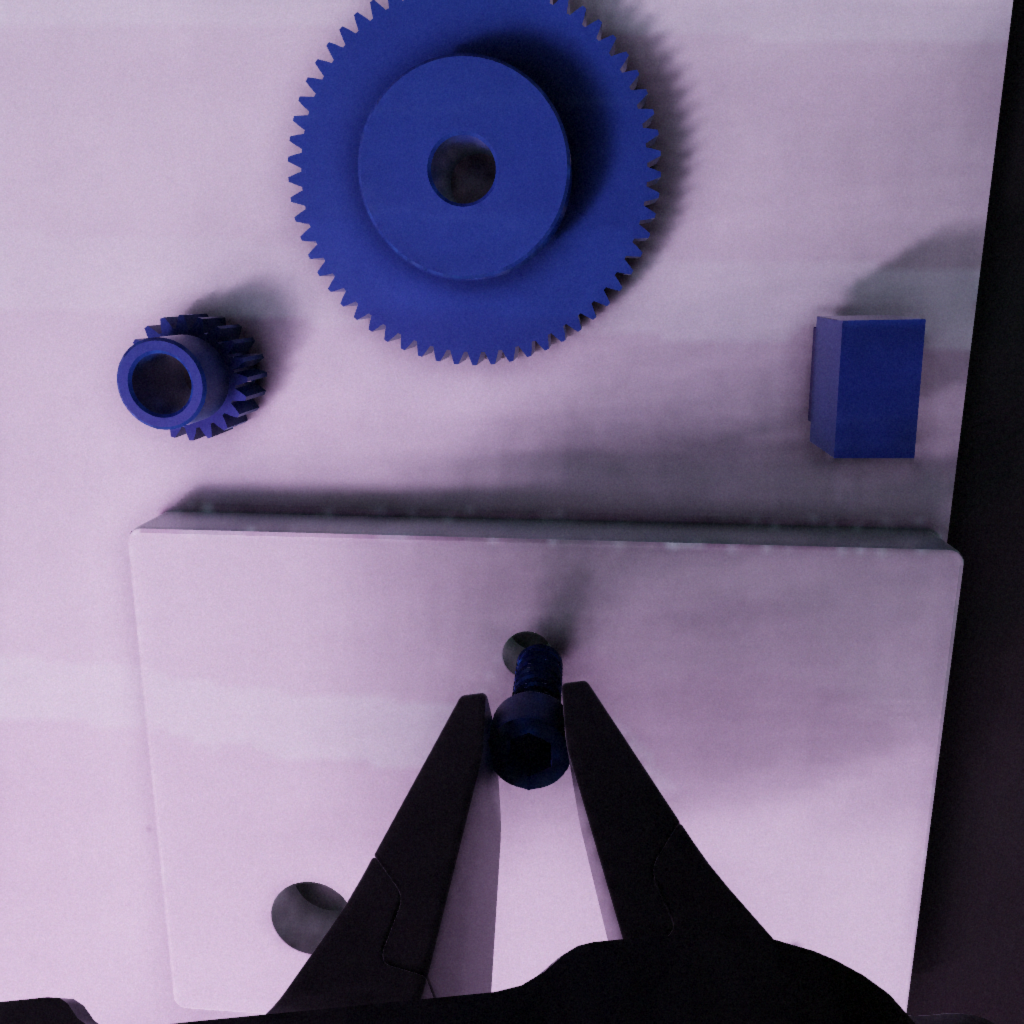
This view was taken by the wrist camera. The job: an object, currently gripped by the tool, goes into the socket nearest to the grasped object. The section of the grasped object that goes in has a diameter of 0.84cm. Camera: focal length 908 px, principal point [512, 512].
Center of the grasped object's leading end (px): [539, 663]
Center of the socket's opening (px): [527, 655]
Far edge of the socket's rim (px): [523, 677]
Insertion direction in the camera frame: [0.09, -0.24, 0.97]
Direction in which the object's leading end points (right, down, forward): [0.08, -0.32, 0.94]
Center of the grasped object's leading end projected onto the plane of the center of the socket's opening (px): [540, 656]
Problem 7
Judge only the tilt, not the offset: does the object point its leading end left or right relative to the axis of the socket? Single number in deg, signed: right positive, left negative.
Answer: -1
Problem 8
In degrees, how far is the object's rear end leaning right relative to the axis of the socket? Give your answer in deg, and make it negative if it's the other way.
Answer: 1
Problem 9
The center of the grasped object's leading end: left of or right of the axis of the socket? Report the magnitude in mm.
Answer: Right, 2 mm
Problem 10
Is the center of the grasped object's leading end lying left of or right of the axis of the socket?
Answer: Right
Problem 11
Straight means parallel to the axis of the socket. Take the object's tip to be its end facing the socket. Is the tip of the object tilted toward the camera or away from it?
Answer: toward
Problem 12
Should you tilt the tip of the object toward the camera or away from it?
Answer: away
